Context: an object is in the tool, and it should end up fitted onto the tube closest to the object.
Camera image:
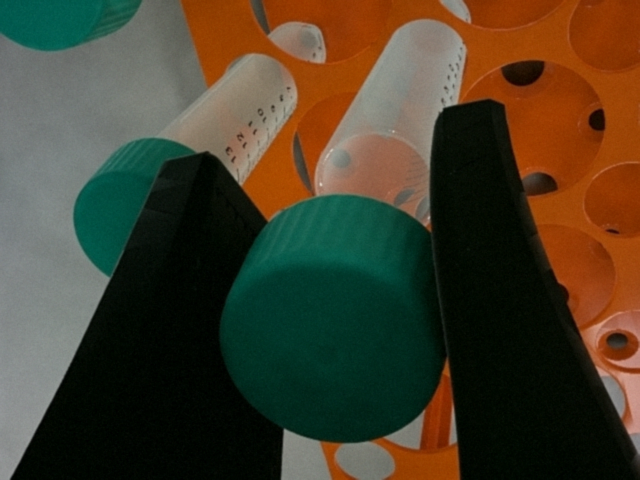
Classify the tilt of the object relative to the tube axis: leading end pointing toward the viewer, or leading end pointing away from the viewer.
Away

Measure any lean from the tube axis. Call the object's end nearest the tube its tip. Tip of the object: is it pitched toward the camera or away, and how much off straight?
Away, 4°
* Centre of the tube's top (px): (376,187)
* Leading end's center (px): (349,292)
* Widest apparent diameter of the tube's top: 129 px
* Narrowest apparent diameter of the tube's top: 115 px
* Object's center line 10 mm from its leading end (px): (329,348)
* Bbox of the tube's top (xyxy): [314, 127, 440, 243]
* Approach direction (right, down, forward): [0.22, -0.48, 0.85]
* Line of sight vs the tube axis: 26°
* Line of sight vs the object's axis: 31°
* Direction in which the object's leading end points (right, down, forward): [0.21, -0.43, 0.88]
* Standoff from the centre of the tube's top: 24.2 mm
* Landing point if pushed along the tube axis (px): (383,189)
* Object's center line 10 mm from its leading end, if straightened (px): (328,354)
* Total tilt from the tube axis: 4°
